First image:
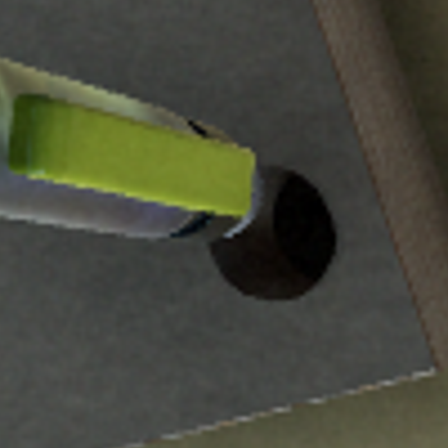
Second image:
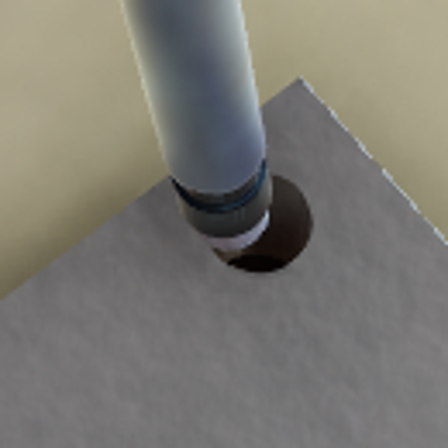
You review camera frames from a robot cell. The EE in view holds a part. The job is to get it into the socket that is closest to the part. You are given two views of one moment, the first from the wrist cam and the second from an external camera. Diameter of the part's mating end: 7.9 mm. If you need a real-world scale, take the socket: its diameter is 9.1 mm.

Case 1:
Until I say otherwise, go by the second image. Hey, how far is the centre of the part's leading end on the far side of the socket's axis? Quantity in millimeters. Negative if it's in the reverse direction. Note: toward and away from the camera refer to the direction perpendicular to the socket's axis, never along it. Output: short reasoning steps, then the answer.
The second image: leading end at (229, 214), socket at (257, 221)
The first image: leading end at (217, 188), socket at (269, 232)
Let g be the gap along the axis, d the offset away from the second image's camera, and s the offset to the right in the second image
s ≈ -2.3 mm
In the second image it looks 0.5 mm out along the axis: 0.35 g + 0.94 d + 0.01 s = 0.5
In the first image it looks 2.7 mm out along the axis: 0.23 g - 0.81 d + 0.55 s = 2.7
Solving: g = 8.3 mm, d = -2.5 mm
So: -2.5
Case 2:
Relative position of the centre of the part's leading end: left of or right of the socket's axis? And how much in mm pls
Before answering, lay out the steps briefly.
Leading end at (229, 214), socket at (257, 221)
Gap along the axis ≈ 8.5 mm
Pushed straight in, it lands at (229, 250)
Its miss has a component of 28.1 px left
Scale that way ≈ 12.03 px/mm
Offset = 28.1 / 12.03 = 2.3 mm
So: Left, 2.3 mm
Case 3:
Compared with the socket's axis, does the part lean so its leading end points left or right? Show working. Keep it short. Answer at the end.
Leading end at (229, 214)
30 mm back along its center line: (200, 85)
If it were straight, that would be at (229, 69)
The difference has a component of 29.1 px left
At about 13.92 px/mm, that's 29.1 / 13.92 = 2.1 mm
Its rear end leans asin(2.1 / 30) = 4° that way, so its leading end points right
So: Right
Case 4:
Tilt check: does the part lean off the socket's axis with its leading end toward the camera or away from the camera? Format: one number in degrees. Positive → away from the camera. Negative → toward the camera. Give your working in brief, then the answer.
If it were straight, the part would be seen about 20° from end-on
It's seen about 18° from end-on
Its rear end leans 20 - 18 = 2° toward the camera, so its leading end points away from the camera
So: 2
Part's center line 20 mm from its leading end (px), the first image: (129, 168)
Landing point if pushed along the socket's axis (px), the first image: (247, 185)
